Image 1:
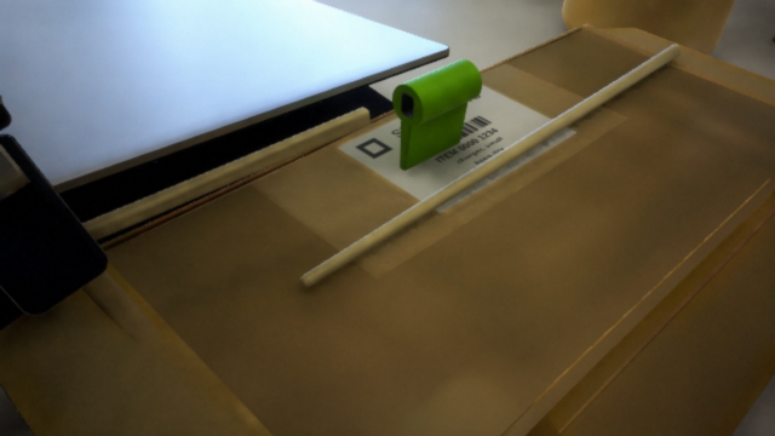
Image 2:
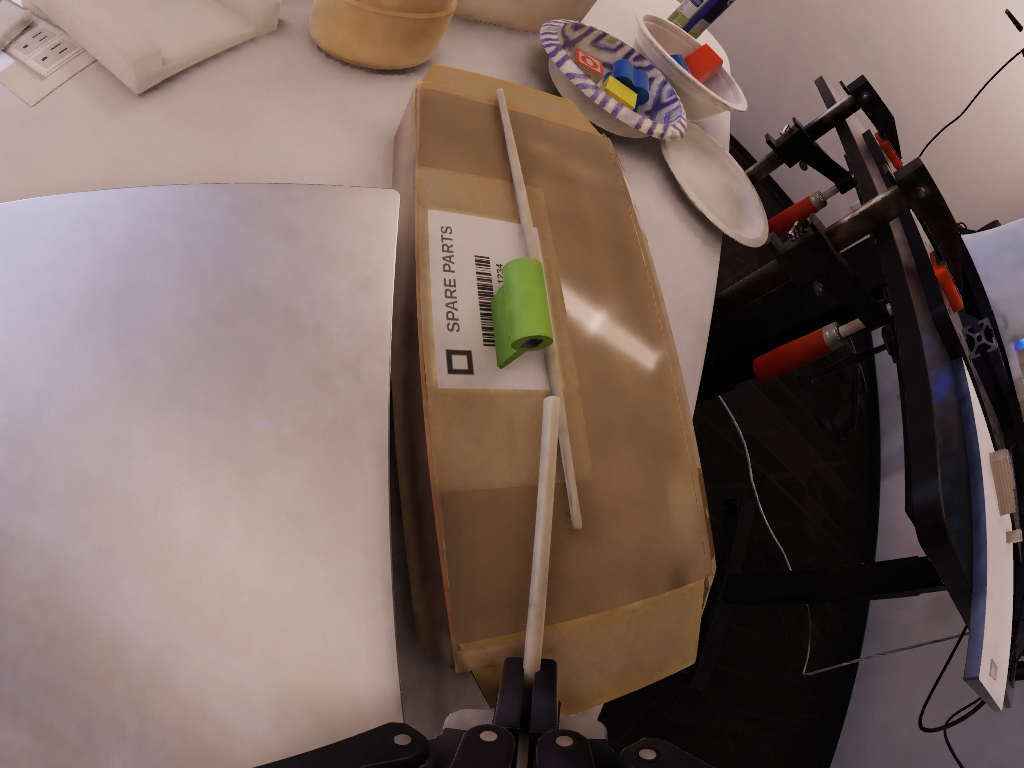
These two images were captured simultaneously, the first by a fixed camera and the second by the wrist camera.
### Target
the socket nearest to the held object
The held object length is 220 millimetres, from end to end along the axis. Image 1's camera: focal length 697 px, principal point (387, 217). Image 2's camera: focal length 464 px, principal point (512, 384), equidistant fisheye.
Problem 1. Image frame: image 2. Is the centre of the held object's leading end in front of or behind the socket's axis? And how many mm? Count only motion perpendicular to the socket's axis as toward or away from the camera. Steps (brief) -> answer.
Image 2: leading end at (551, 397), socket at (532, 343)
Image 1: leading end at (366, 115), socket at (407, 105)
Let g be the gap along the axis, d the offset away from image 2's camera, and s the offset to the right in image 2
s ≈ 3.9 mm
In image 2 it looks 16.8 mm out along the axis: 0.93 g + 0.36 d - 0.01 s = 16.8
In image 1 it looks -2.0 mm across the axis (down is positive): 0.99 d + 0.16 s = -2.0
Solving: g = 19.1 mm, d = -2.7 mm
Final answer: in front, 2.7 mm

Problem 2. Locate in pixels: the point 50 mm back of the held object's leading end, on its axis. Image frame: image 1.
(208, 180)

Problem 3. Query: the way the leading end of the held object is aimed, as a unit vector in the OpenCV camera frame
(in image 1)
[0.82, -0.40, 0.41]

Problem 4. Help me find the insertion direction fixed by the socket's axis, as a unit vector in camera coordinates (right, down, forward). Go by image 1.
[0.72, -0.40, 0.56]

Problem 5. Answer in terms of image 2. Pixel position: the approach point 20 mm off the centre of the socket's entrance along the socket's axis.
(539, 404)

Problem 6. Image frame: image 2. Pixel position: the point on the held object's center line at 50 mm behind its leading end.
(541, 566)

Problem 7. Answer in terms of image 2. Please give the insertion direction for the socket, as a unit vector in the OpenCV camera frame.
[-0.10, -0.95, 0.28]

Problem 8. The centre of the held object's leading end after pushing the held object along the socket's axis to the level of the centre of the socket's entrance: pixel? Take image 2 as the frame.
(543, 339)

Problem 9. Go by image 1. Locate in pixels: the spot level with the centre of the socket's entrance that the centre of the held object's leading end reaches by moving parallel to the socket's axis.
(412, 96)

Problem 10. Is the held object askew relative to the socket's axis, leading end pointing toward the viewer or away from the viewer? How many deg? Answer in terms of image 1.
toward, 10°

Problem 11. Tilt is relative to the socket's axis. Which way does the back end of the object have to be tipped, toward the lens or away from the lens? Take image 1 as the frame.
Toward the lens
